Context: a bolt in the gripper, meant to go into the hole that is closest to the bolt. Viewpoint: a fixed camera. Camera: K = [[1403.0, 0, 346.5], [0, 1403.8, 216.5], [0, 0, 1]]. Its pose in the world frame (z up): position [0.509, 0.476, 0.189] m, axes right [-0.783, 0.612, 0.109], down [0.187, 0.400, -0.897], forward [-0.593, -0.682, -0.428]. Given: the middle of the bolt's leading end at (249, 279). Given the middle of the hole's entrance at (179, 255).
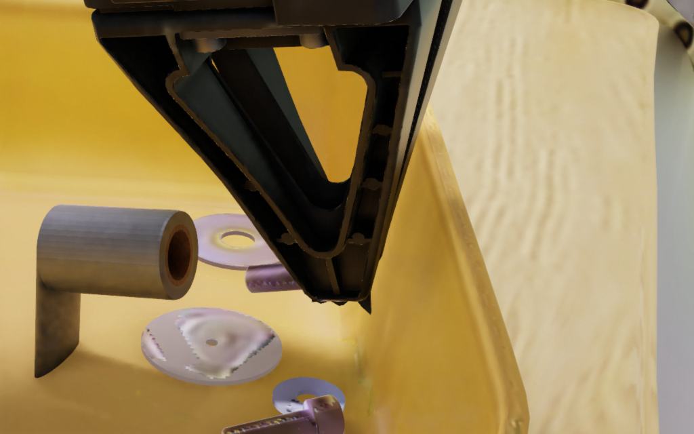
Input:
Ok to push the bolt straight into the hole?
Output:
No. Swing the bolt's back end 7° toward the bottom of the picture and 3° to the far side, pivoting on its leading end. Move the bolt 4.3 mm toward the top of the picture and 10.6 mm to the near side. Then slide it straight in.
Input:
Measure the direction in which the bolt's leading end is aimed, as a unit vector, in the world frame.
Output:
[0.52, -0.78, -0.33]
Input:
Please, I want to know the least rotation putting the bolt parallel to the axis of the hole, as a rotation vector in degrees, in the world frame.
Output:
[-6, -4, -1]
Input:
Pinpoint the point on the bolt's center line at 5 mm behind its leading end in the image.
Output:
(270, 277)
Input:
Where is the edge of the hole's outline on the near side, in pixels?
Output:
(167, 254)
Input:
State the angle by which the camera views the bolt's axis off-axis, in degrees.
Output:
64
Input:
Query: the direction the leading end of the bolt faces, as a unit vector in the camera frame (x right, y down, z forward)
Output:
[-0.93, 0.08, 0.37]
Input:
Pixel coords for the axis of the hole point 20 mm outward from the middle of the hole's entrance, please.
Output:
(264, 260)
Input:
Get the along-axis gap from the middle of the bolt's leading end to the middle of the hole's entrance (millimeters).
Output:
12.3
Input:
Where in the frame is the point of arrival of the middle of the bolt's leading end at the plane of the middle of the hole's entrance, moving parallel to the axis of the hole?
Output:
(198, 276)
